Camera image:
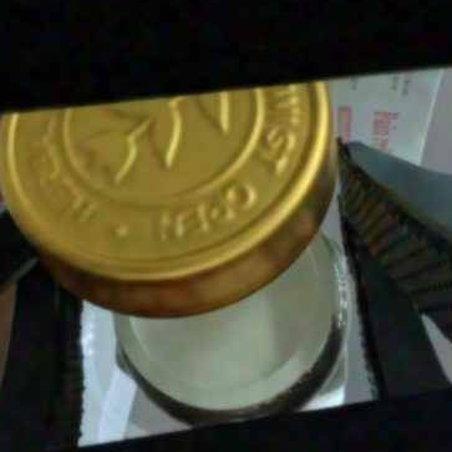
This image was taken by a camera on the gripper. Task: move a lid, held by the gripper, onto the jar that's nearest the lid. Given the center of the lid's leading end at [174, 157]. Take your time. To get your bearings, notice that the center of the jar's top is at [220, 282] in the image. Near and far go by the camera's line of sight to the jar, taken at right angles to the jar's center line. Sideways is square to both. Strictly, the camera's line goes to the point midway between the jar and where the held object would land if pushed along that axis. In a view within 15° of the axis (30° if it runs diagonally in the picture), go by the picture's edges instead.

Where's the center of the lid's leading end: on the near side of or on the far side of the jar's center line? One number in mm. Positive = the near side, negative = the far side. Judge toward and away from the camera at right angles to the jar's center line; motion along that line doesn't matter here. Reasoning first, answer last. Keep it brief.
Bottom at [174, 157], jar at [220, 282]
Gap along the axis ≈ 31.5 mm
Pushed straight on, it lands at [211, 234]
Its miss has a component of 46.6 px to the far side
Scale that way ≈ 6.21 px/mm
Offset = 46.6 / 6.21 = 7.5 mm
=> -7.5
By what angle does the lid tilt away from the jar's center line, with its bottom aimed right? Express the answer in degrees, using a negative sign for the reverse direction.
-3
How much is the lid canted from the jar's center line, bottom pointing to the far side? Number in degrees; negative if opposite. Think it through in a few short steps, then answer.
If it were straight, the lid would be seen about 26° from end-on
It's seen about 32° from end-on
Its top leans 32 - 26 = 6° to the far side, so its bottom points to the near side
=> -6
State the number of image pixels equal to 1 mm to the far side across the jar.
6.5
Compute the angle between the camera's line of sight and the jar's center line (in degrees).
16°
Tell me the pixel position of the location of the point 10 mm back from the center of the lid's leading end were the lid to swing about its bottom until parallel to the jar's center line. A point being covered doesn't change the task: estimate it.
[157, 122]
